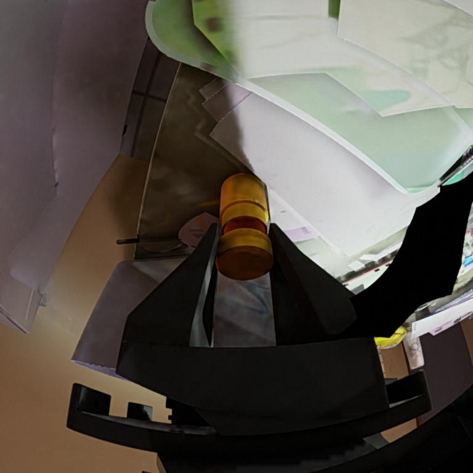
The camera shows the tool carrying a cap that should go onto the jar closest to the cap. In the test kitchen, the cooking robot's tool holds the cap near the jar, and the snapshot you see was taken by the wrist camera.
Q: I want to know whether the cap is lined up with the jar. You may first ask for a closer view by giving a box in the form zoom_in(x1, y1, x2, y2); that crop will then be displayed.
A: zoom_in(190, 200, 290, 300)
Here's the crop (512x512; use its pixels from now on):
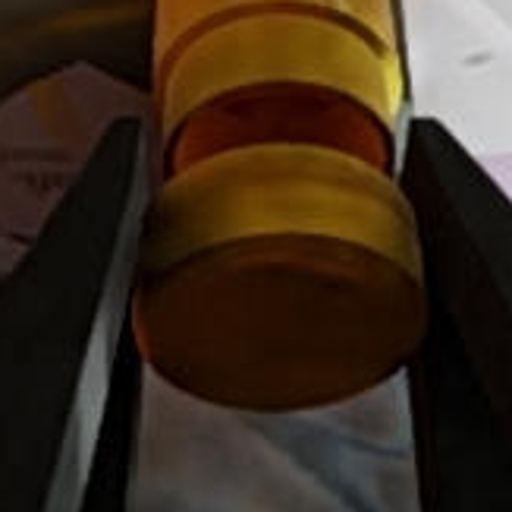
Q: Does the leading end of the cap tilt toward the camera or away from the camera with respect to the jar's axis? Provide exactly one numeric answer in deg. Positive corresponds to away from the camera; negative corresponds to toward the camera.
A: 4
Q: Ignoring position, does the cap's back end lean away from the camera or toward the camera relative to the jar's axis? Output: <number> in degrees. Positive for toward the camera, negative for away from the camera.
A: 4
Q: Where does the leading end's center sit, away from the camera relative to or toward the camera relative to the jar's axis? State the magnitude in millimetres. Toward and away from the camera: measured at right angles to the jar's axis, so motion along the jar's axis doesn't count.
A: 3 mm away
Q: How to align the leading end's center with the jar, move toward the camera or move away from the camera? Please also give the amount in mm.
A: 3 mm toward
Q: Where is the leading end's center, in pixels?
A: (277, 246)
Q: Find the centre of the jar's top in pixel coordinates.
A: (280, 164)
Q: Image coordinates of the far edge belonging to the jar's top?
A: (282, 238)
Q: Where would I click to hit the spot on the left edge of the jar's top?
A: (162, 169)
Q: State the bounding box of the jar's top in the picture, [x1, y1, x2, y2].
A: [163, 80, 396, 237]
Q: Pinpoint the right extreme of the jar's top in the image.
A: (398, 159)
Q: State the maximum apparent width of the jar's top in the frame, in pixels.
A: 234
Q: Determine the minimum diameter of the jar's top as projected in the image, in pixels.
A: 156
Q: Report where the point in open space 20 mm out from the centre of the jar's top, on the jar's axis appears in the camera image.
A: (286, 324)
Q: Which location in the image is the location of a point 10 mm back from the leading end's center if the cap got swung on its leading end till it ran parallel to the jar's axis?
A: (280, 328)
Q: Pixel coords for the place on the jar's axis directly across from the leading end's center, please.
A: (282, 230)
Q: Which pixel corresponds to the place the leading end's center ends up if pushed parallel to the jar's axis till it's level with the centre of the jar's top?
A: (274, 180)
